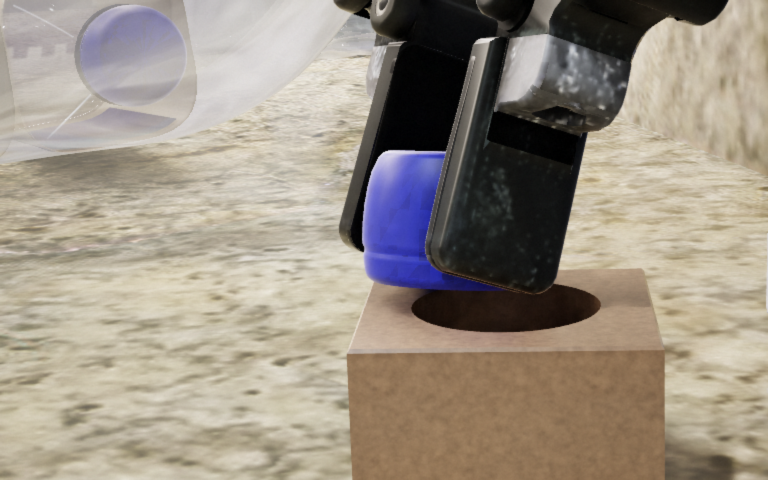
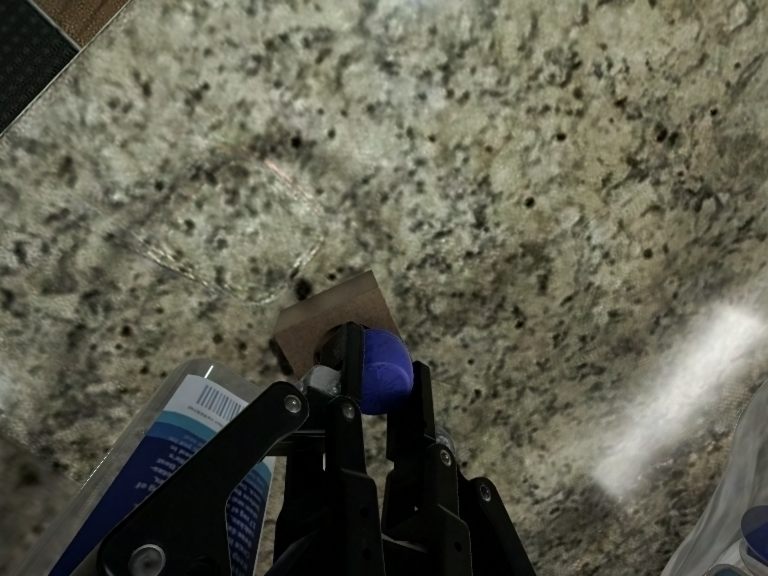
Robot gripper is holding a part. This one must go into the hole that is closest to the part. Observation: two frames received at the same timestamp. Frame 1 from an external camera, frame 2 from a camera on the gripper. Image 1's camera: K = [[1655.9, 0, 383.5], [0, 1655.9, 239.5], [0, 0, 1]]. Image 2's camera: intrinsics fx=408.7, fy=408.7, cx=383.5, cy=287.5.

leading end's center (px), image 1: [452, 284]
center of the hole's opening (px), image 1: [505, 305]
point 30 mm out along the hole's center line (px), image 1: [501, 131]
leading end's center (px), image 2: [371, 356]
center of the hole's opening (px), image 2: [350, 357]
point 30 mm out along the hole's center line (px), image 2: [354, 392]
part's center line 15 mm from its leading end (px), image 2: [375, 377]
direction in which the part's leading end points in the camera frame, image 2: [-0.15, -0.42, 0.89]
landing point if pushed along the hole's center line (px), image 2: [370, 353]
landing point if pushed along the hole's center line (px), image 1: [452, 302]
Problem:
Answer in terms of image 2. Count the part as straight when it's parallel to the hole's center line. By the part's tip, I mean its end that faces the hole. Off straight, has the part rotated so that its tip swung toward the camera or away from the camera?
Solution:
Toward the camera
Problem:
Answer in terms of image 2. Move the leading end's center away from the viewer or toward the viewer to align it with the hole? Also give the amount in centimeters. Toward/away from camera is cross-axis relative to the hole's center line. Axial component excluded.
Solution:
0.03 cm away
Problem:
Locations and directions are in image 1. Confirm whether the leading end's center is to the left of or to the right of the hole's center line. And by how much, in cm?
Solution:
0.90 cm left
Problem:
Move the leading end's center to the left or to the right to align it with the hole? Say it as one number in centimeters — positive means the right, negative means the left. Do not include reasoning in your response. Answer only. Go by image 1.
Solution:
0.90
